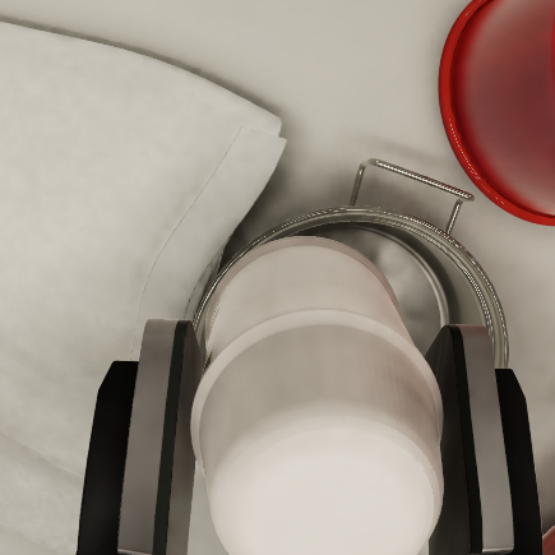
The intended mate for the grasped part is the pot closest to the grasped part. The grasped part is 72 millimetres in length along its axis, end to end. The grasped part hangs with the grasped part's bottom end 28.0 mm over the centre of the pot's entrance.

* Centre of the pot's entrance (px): (353, 375)
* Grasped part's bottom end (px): (304, 333)
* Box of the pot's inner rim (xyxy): [193, 213, 504, 506]
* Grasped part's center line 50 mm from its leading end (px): (319, 437)
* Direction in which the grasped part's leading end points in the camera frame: [0.06, -0.36, 0.93]
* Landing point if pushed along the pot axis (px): (299, 301)
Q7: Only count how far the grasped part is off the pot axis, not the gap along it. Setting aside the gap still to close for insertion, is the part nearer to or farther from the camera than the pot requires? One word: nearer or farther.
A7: nearer
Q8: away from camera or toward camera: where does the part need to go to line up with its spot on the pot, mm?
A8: away from camera, 26.0 mm
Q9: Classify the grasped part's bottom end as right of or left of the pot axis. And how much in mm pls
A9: Left, 9.8 mm
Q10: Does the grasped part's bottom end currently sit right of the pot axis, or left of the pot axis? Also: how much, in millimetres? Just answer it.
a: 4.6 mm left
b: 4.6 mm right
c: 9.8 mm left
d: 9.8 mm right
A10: c
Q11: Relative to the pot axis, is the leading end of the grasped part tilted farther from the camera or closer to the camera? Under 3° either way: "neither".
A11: neither
